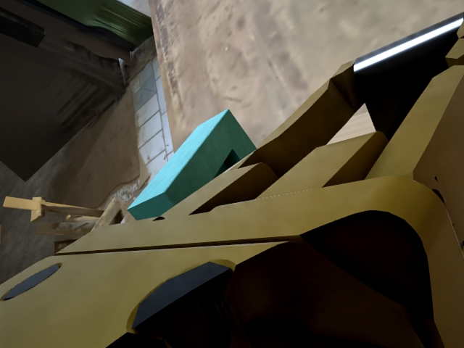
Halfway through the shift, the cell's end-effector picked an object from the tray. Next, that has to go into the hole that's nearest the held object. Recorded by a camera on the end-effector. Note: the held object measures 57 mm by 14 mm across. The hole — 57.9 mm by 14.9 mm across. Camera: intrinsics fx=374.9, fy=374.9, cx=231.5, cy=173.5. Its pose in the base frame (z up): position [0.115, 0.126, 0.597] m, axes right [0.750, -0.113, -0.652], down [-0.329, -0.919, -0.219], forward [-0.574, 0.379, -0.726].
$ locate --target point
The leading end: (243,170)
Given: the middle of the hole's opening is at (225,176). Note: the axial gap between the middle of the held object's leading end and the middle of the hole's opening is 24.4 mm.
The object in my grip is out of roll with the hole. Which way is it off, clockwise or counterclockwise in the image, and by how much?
Clockwise, by 13.4°.
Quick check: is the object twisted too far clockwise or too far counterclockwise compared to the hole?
clockwise
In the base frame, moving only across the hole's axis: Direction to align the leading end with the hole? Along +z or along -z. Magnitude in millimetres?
-z, 9.1 mm
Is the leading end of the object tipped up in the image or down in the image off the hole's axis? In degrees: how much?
Up, 6.3°
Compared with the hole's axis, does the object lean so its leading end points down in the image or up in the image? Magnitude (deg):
Up, 6.3°
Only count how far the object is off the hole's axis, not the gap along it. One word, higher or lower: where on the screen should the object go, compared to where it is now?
higher
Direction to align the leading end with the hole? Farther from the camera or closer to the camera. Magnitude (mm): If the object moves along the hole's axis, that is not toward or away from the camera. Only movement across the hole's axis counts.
Farther, 10.8 mm
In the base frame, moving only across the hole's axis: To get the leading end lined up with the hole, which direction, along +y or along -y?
+y
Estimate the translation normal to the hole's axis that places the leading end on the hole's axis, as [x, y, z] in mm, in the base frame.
[0.0, 6.0, -9.1]
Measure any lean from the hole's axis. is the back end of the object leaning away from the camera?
no
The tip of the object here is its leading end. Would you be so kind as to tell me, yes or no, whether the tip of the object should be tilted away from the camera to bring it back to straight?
No
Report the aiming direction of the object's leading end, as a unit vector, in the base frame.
[-0.98, 0.17, -0.10]
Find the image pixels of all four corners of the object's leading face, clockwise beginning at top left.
(213,179), (262,145), (269,162), (223,198)
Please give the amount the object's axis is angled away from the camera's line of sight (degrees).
47.5°
